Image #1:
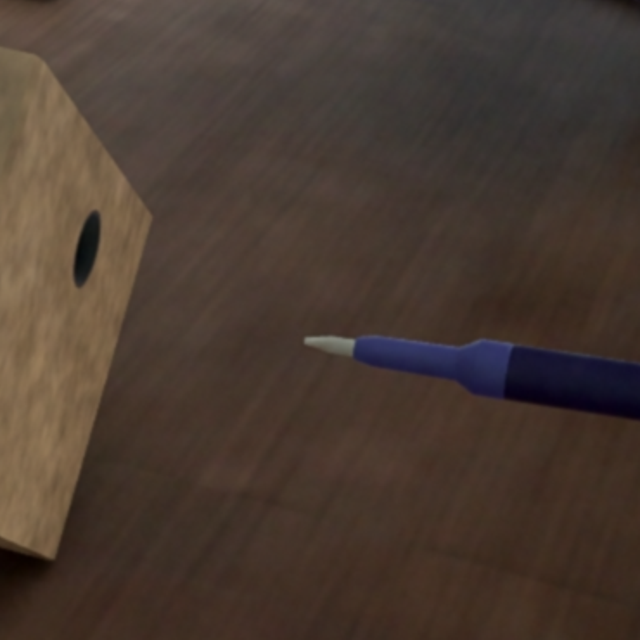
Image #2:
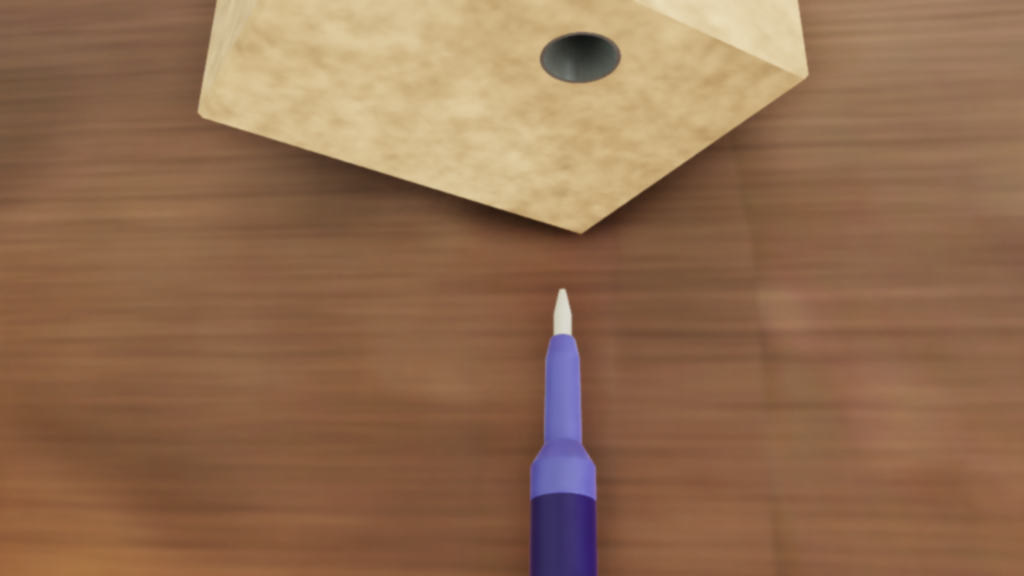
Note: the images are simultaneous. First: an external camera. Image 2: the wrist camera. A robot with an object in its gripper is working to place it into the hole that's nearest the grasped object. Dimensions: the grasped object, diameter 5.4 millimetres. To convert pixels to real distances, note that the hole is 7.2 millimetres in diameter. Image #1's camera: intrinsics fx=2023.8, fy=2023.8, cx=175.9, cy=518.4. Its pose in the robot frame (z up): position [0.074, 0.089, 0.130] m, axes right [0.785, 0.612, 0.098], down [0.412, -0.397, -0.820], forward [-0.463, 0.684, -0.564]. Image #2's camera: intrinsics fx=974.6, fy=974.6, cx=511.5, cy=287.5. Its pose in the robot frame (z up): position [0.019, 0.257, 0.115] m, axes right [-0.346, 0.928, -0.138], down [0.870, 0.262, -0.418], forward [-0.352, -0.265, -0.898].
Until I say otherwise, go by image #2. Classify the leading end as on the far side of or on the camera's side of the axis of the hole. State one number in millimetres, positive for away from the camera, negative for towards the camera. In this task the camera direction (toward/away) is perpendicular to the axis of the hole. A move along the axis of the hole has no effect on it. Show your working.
Image #2: leading end at (562, 290), hole at (580, 58)
Image #1: leading end at (305, 340), hole at (87, 249)
Let g be the gap along the axis, d the offset away from image #2's camera, and s the offset to the right in image #2
s ≈ -2.1 mm
In image #2 it looks 20.6 mm out along the axis: 0.79 g + 0.62 d + 0.01 s = 20.6
In image #1 it looks 3.7 mm across the axis (down is positive): 0.91 d - 0.41 s = 3.7
Solving: g = 23.7 mm, d = 3.1 mm
=> 3.1

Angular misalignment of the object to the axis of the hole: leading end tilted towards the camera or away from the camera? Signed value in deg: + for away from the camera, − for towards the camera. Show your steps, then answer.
Leading end at (562, 290)
20 mm back along its center line: (563, 503)
If it were straight, that would be at (565, 509)
The difference has a component of 5.2 px towards the camera
At about 2.67 px/mm, that's 5.2 / 2.67 = 1.9 mm
Its tail end leans asin(1.9 / 20) = 5° that way, so its leading end points away from the camera
=> 5
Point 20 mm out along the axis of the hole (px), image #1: (279, 295)
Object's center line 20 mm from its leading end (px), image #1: (509, 372)
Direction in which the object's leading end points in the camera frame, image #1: [-0.95, -0.17, 0.26]
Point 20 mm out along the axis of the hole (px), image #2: (584, 238)
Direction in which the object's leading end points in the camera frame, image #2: [0.02, -0.86, 0.51]
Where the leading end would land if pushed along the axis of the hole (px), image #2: (559, 78)
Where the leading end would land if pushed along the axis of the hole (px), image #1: (77, 285)

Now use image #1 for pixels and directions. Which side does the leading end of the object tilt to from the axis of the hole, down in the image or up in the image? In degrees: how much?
5° down

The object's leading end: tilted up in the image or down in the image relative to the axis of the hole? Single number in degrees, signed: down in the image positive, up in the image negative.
5

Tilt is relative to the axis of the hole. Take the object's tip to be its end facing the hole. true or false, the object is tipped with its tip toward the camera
false
